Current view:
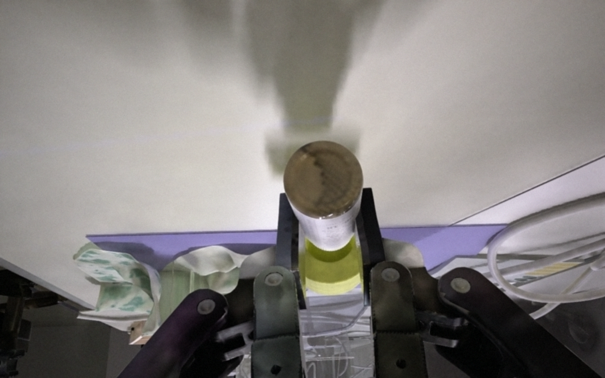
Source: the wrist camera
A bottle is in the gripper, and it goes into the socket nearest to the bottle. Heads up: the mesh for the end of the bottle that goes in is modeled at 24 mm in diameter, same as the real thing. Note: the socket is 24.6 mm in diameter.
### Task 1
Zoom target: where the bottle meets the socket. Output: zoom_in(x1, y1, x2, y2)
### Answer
zoom_in(240, 120, 430, 310)
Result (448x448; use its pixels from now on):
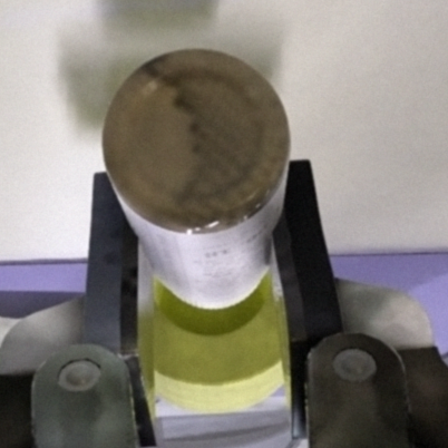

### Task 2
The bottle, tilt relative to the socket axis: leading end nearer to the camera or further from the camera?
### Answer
Further

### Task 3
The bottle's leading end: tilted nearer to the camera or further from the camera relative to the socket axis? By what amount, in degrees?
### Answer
5 degrees further

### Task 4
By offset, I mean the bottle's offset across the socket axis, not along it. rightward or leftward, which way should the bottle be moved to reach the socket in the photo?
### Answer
leftward

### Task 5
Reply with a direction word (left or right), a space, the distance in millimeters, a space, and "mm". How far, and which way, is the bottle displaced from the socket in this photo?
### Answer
right 0.7 mm

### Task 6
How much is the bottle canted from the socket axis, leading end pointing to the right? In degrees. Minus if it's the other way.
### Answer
+1
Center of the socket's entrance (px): (209, 275)
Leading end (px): (211, 254)
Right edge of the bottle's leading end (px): (267, 251)
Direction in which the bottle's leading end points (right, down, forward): [0.08, 0.28, 0.96]
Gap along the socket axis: 15.2 mm
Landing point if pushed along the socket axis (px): (213, 276)
